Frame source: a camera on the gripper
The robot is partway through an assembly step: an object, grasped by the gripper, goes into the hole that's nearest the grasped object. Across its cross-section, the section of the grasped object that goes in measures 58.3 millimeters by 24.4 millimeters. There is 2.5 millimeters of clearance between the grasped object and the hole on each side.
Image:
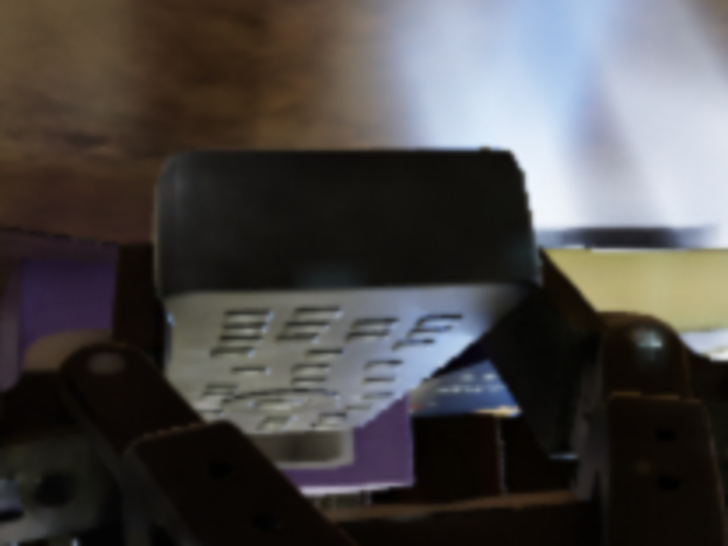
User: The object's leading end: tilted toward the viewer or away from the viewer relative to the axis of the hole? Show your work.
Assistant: Leading end at (251, 393)
50 mm back along its center line: (277, 352)
If it were straight, that would be at (327, 363)
The difference has a component of 39.8 px toward the viewer
At about 4.04 px/mm, that's 39.8 / 4.04 = 9.9 mm
Its tail end leans asin(9.9 / 50) = 11° that way, so its leading end points away from the viewer
=> Away

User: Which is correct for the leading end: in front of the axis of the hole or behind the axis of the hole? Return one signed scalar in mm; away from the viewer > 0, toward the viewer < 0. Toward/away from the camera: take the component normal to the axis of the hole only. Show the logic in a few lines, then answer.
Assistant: Leading end at (251, 393), hole at (247, 417)
Gap along the axis ≈ 38.6 mm
Pushed straight in, it lands at (208, 410)
Its miss has a component of 34.0 px toward the viewer
Scale that way ≈ 3.05 px/mm
Offset = 34.0 / 3.05 = 11.1 mm
=> -11.1

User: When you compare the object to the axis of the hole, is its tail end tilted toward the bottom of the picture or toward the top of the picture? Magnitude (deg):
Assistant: Up, 7°

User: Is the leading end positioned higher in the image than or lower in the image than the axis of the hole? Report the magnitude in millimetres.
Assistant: Higher, 6.1 mm
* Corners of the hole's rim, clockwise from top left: (148, 368), (337, 372), (342, 461), (148, 463)
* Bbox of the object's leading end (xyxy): [151, 351, 351, 435]
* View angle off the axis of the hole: 21°
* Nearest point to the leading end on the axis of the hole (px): (294, 401)
